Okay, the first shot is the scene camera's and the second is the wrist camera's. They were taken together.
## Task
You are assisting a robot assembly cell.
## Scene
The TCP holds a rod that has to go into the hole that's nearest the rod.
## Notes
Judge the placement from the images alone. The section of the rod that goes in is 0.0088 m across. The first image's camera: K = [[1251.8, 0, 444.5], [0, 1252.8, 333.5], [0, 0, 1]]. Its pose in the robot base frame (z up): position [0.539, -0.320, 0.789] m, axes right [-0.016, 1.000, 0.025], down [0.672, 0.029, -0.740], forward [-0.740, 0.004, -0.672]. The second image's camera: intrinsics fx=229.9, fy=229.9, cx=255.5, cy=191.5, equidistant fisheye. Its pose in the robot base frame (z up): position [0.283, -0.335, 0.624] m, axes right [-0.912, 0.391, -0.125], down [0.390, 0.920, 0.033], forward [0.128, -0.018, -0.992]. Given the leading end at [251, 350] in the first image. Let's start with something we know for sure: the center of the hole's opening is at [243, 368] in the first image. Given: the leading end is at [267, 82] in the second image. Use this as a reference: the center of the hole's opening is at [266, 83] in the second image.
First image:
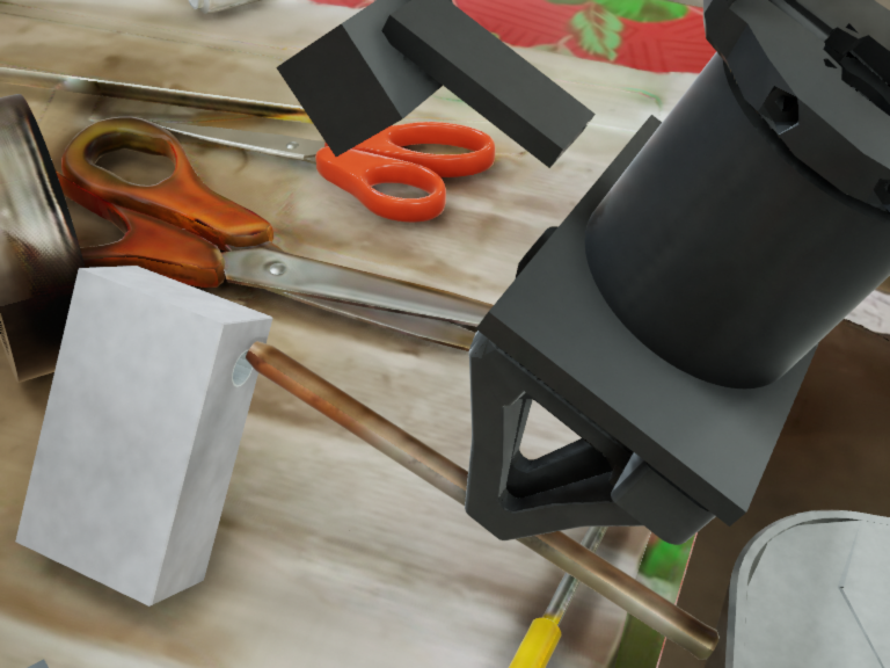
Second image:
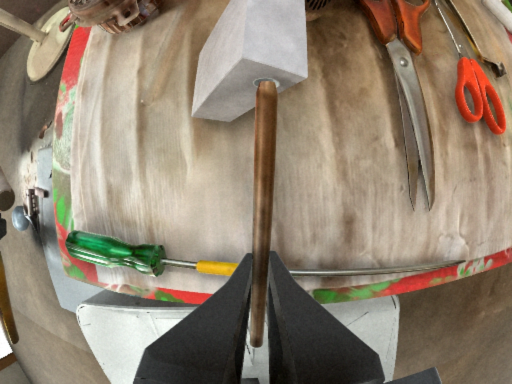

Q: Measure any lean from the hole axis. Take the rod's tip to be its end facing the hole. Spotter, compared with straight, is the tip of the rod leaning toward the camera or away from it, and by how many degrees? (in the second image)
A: Toward the camera, 17°
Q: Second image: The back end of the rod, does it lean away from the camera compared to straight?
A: Yes
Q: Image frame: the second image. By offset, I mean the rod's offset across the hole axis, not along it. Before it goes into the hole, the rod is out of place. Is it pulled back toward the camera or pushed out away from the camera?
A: Pulled back
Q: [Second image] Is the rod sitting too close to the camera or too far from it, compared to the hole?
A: Too close
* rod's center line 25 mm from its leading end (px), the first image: [322, 396]
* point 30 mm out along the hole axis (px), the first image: [330, 402]
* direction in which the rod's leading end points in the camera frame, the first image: [-0.84, -0.53, 0.13]
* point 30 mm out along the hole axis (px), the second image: [263, 151]
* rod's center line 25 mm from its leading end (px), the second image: [265, 143]
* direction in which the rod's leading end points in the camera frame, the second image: [0.03, -0.95, -0.32]
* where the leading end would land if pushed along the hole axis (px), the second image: [267, 75]
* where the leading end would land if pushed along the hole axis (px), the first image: [243, 346]
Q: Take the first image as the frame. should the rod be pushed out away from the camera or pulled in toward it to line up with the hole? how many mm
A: pushed out away from the camera, 5.2 mm
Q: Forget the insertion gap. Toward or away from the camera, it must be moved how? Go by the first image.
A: Away from the camera
